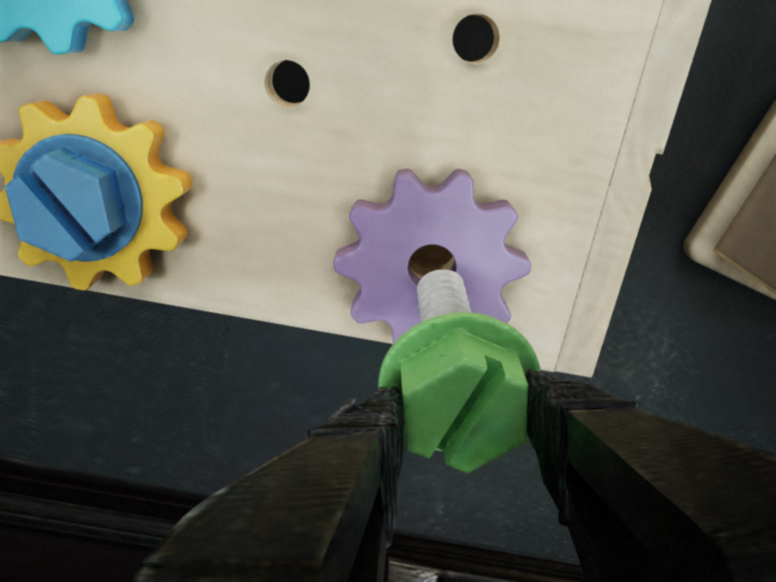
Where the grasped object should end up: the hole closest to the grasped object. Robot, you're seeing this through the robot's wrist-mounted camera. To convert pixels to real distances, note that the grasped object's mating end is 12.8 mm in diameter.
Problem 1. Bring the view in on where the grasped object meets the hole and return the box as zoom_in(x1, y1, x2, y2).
zoom_in(340, 160, 550, 370)
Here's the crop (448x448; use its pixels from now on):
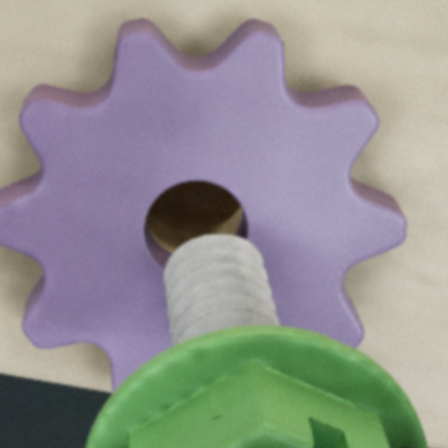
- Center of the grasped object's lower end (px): (218, 267)
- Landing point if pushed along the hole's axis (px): (216, 257)
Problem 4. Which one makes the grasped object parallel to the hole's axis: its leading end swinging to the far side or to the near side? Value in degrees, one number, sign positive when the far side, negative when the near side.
7
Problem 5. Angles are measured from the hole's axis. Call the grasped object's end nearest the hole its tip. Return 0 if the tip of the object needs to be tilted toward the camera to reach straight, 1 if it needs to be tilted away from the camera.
1
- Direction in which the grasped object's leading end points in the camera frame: [-0.02, -0.45, 0.89]
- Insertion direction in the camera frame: [0.02, -0.34, 0.94]
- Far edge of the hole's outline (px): (202, 278)
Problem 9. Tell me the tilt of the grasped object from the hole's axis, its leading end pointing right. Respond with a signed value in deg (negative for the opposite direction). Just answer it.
-1
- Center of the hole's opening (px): (195, 230)
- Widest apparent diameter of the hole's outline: 103 px
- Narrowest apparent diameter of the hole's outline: 97 px
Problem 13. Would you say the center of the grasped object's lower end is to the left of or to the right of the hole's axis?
Right
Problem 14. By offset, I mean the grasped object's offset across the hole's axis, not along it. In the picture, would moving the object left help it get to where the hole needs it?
Yes
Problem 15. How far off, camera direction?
4 mm too far from the camera.
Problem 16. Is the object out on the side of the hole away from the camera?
Yes
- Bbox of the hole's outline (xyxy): [144, 181, 247, 278]
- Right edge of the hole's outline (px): (247, 223)
